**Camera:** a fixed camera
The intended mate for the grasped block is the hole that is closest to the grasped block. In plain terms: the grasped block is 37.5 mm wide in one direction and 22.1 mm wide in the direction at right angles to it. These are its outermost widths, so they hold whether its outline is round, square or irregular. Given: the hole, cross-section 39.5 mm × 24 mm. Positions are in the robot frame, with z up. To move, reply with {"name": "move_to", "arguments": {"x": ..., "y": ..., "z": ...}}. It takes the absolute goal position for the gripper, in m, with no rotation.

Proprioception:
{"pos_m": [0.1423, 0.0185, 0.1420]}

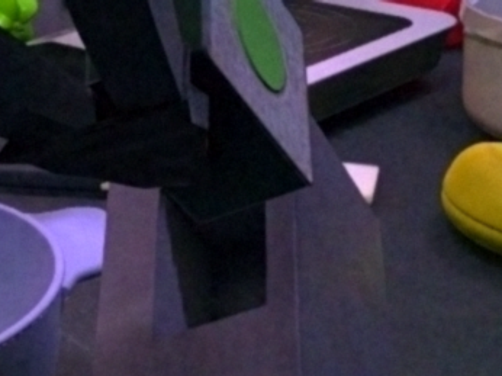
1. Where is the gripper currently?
[0.1423, 0.0185, 0.1420]
